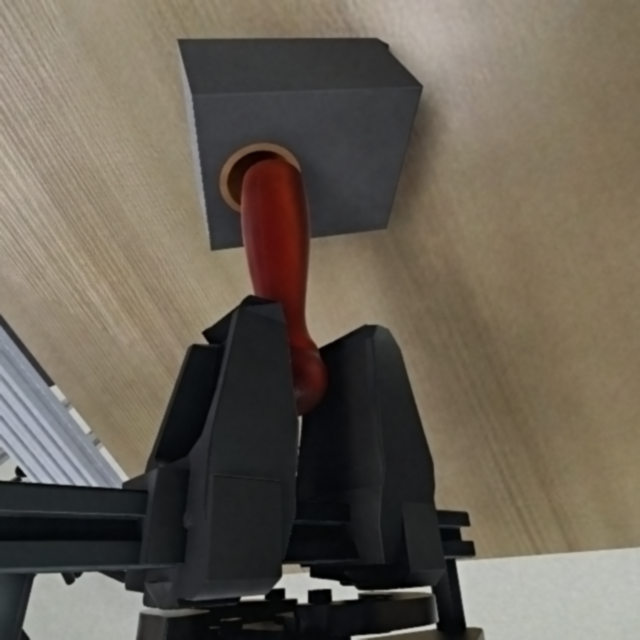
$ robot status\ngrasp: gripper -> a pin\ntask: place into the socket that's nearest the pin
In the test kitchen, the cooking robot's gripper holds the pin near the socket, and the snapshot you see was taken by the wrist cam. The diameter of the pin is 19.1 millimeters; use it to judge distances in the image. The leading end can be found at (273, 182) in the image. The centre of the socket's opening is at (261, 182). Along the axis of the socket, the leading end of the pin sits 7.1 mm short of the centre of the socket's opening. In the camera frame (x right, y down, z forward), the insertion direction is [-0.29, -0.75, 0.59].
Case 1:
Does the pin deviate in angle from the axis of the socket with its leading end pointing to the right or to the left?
right

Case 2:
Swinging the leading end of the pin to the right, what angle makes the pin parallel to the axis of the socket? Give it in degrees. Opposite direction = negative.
-12

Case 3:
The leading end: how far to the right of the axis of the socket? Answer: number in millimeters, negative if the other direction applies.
3

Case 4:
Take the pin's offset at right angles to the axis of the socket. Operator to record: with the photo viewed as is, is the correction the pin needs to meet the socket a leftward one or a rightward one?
Leftward

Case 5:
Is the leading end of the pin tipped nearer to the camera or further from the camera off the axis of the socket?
nearer

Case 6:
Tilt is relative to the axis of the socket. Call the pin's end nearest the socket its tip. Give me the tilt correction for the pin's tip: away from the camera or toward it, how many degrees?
Away from the camera, 5°

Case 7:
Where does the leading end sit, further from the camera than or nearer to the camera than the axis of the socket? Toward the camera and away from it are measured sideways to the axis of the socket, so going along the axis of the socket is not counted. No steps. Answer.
nearer

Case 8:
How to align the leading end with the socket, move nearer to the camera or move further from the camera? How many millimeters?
further, 3 mm

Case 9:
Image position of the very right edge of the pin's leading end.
(302, 175)

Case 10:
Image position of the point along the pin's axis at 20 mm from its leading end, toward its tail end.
(276, 233)

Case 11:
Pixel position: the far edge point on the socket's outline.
(271, 207)

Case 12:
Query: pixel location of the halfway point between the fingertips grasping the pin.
(290, 331)

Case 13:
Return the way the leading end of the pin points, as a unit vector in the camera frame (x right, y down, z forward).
[-0.10, -0.85, 0.52]

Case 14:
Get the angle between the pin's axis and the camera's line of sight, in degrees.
42 degrees

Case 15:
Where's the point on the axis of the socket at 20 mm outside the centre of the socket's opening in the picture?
(276, 221)

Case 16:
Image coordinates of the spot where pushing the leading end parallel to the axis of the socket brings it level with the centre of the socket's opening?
(268, 169)
